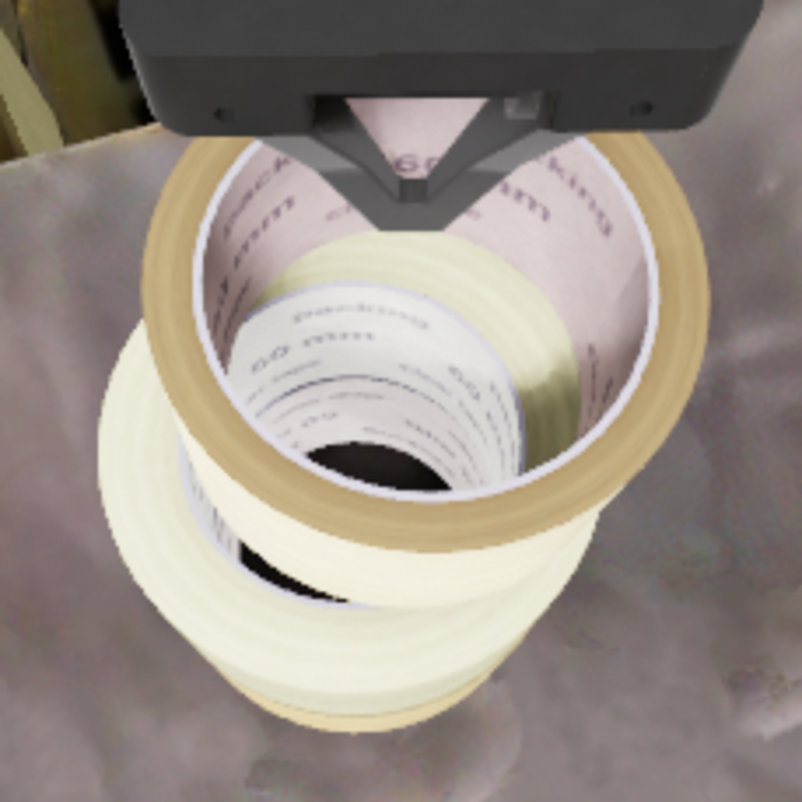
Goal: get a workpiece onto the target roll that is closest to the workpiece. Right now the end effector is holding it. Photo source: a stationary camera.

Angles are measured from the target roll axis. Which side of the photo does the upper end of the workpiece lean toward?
The right.
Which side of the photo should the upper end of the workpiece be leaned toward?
The left.
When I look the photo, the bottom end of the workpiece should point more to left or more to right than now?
right
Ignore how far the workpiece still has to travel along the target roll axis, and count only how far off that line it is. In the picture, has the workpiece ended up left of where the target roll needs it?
No
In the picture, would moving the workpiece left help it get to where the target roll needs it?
Yes
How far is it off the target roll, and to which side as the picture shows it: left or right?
11 mm to the right
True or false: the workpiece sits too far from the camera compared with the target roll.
True
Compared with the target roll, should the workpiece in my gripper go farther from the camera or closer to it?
It should go closer to the camera.
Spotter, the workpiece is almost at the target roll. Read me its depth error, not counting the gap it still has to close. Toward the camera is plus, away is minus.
-9 mm
